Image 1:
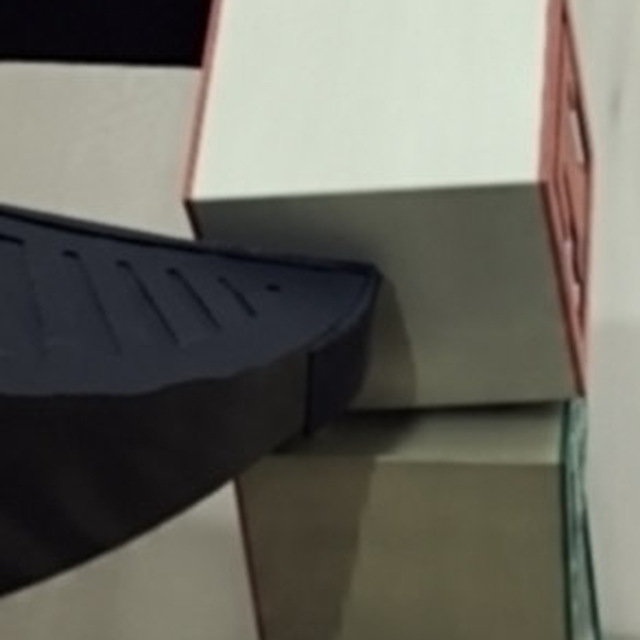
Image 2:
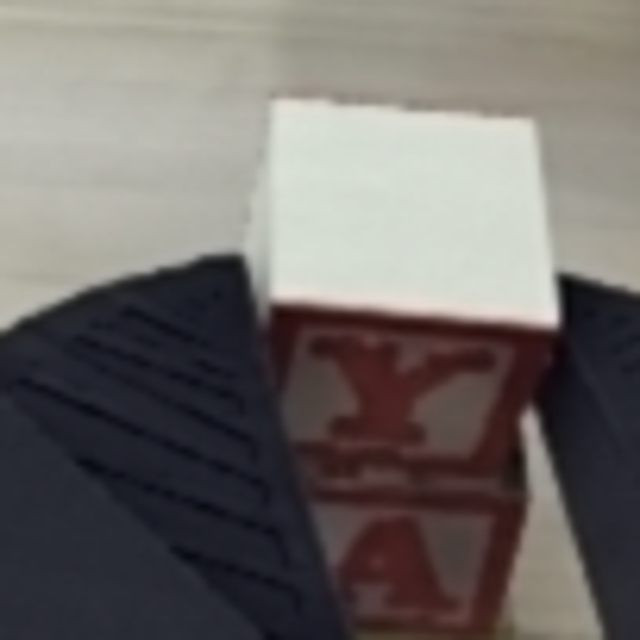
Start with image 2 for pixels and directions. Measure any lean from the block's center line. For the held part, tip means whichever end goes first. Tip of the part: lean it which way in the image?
Right

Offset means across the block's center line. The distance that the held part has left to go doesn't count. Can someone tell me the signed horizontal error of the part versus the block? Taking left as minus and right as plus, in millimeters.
-4.1 mm

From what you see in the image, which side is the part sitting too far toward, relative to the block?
The left

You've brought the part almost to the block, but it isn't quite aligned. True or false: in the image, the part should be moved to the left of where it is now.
False

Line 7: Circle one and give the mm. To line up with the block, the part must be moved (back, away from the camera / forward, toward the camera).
Forward, toward the camera, 0.7 mm

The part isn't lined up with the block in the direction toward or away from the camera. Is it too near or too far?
Too far

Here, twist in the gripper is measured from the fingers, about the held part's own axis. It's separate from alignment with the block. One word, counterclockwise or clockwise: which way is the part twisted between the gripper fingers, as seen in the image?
clockwise

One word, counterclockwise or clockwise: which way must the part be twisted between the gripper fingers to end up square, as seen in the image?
counterclockwise

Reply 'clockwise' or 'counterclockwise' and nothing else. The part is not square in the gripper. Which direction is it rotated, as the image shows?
clockwise

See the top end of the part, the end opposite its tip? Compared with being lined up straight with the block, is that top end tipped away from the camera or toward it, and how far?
Toward the camera, 5 degrees.
